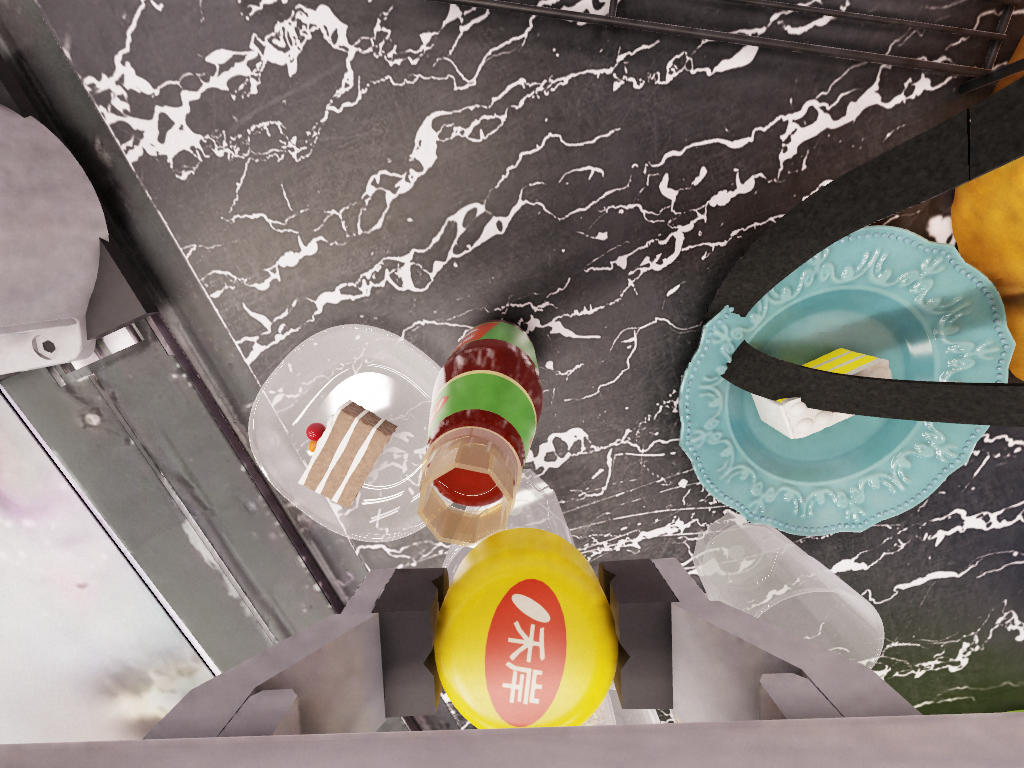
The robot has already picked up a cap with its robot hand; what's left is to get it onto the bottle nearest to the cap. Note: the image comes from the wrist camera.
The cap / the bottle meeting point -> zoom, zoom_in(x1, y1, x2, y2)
zoom_in(370, 380, 720, 730)
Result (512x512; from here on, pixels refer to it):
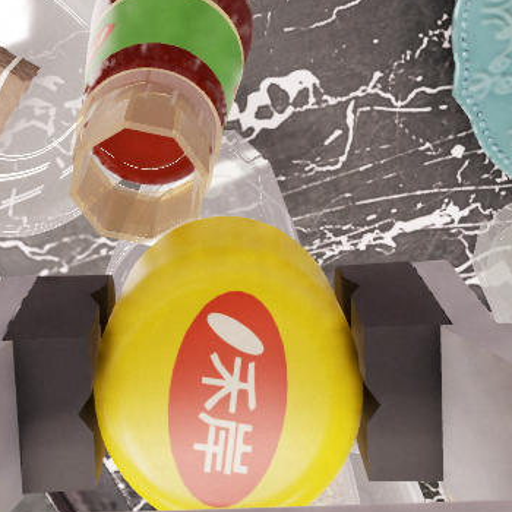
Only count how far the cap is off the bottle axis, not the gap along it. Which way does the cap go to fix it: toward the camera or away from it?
Toward the camera, 3.8 mm.
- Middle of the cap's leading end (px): (226, 330)
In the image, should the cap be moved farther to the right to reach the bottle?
No
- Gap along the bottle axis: 28.1 mm
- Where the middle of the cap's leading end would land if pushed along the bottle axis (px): (224, 210)
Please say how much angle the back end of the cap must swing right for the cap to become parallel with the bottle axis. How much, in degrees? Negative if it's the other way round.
+2.5
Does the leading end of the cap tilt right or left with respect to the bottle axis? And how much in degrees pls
2.5 degrees right
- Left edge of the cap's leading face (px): (115, 318)
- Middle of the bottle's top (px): (138, 184)
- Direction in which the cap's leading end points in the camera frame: [0.02, 0.08, 1.00]
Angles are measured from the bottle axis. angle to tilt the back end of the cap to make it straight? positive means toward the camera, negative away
-19.9°
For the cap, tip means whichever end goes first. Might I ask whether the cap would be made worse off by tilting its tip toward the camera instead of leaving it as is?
No
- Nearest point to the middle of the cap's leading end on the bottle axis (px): (114, 297)
